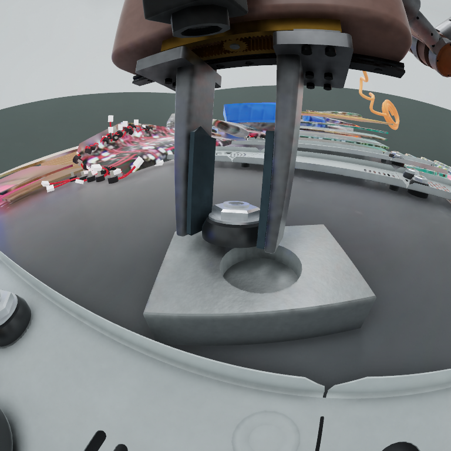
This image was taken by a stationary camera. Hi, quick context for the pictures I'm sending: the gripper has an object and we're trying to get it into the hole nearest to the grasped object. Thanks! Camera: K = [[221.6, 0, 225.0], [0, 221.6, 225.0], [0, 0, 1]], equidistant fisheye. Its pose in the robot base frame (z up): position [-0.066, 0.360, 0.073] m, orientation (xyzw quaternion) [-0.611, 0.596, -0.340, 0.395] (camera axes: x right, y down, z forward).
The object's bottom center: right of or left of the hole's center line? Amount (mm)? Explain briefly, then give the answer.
Bottom at [234, 235], hole at [261, 264]
Gap along the axis ≈ 4.3 mm
Pushed straight in, it lands at [235, 243]
Its miss has a component of 25.9 px left
Scale that way ≈ 2.31 px/mm
Offset = 25.9 / 2.31 = 11.2 mm
Answer: 11.2 mm left
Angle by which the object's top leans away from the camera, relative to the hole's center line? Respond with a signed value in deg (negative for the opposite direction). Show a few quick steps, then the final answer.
If it were straight, the object would be seen about 60° from end-on
It's seen about 71° from end-on
Its top leans 71 - 60 = 11° away from the camera, so its bottom points toward the camera
Answer: 11
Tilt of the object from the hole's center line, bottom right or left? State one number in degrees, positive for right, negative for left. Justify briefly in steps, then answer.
Bottom at [234, 235]
10 mm back along its center line: [235, 214]
If it were straight, that would be at [234, 215]
The difference has a component of 1.6 px right
At about 2.28 px/mm, that's 1.6 / 2.28 = 0.7 mm
Its top leans asin(0.7 / 10) = 4° that way, so its bottom points left
Answer: -4
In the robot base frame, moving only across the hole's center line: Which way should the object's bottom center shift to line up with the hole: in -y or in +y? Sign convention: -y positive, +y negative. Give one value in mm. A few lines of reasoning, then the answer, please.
Move right ≈ 11.2 mm, along [-0.02, -1.00, 0.00]
Move away from the camera ≈ -15.6 mm, along [1.00, -0.02, 0.00]
y: 11.2 × -1.0 + -15.6 × -0.02 = -10.9 mm
Answer: 10.9
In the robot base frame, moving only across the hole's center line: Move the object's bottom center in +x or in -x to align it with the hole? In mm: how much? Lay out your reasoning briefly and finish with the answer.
Move right ≈ 11.2 mm, along [-0.02, -1.00, 0.00]
Move away from the camera ≈ -15.6 mm, along [1.00, -0.02, 0.00]
x: 11.2 × -0.02 + -15.6 × 1.0 = -15.8 mm
Answer: 15.8 mm -x
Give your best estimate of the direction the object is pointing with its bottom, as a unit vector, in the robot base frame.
[-0.20, 0.08, -0.98]
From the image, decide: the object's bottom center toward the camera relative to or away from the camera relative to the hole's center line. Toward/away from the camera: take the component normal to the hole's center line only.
away
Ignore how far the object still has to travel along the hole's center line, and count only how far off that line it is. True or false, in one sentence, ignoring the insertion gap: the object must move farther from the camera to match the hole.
False, it must not move farther from the camera.
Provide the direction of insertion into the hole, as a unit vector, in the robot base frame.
[0.00, 0.00, -1.00]
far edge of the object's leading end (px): [235, 226]
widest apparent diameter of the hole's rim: 82 px
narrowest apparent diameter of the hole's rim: 51 px
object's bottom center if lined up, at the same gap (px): [261, 255]
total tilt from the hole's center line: 12°
